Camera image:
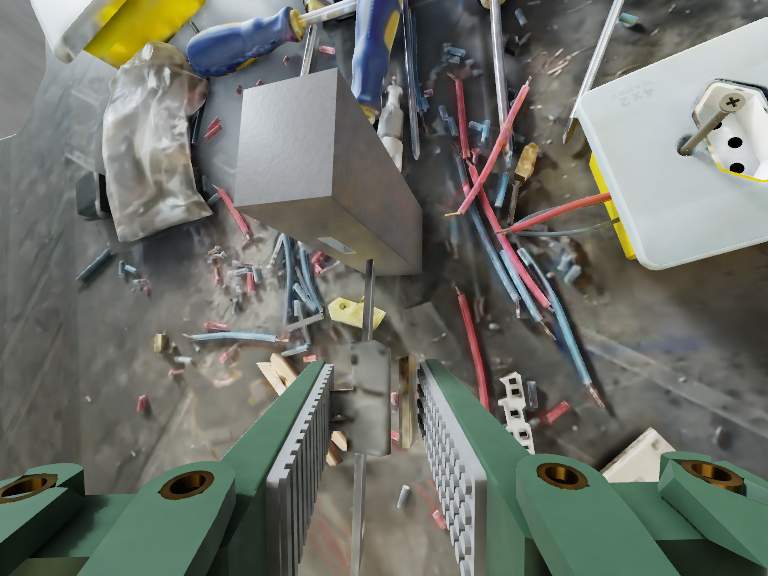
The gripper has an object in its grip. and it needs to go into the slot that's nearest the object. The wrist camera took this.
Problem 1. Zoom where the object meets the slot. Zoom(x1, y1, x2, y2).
zoom(200, 170, 490, 460)
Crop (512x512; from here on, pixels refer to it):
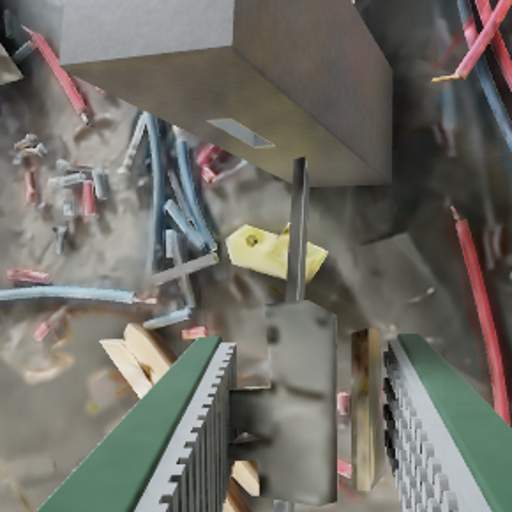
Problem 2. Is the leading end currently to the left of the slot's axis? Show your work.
Leading end at (302, 170), slot at (244, 134)
Gap along the axis ≈ 8.8 mm
Pushed straight in, it lands at (303, 132)
Its miss has a component of 59.4 px to the right
Scale that way ≈ 4.45 px/mm
Offset = 59.4 / 4.45 = 13.3 mm
Answer: no
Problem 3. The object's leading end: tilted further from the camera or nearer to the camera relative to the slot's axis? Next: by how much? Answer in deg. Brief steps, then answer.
If it were straight, the object would be seen about 78° from end-on
It's seen about 72° from end-on
Its rear end leans 78 - 72 = 6° nearer to the camera, so its leading end points further from the camera
Answer: 6 degrees further
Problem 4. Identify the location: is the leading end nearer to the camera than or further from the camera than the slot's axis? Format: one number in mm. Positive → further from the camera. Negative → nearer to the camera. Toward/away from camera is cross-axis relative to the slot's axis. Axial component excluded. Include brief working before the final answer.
Leading end at (302, 170), slot at (244, 134)
Gap along the axis ≈ 8.8 mm
Pushed straight in, it lands at (303, 132)
Its miss has a component of 5.0 px nearer to the camera
Scale that way ≈ 1.15 px/mm
Offset = 5.0 / 1.15 = 4.3 mm
Answer: -4.3
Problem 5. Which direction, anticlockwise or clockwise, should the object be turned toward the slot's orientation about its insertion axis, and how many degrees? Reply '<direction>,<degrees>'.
anticlockwise,16
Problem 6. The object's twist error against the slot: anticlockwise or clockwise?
The twist error is clockwise.
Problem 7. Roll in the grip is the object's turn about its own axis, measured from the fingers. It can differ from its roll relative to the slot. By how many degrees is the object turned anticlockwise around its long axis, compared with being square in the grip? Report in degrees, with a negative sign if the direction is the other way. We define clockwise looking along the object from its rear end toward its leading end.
3
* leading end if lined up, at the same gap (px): (242, 172)
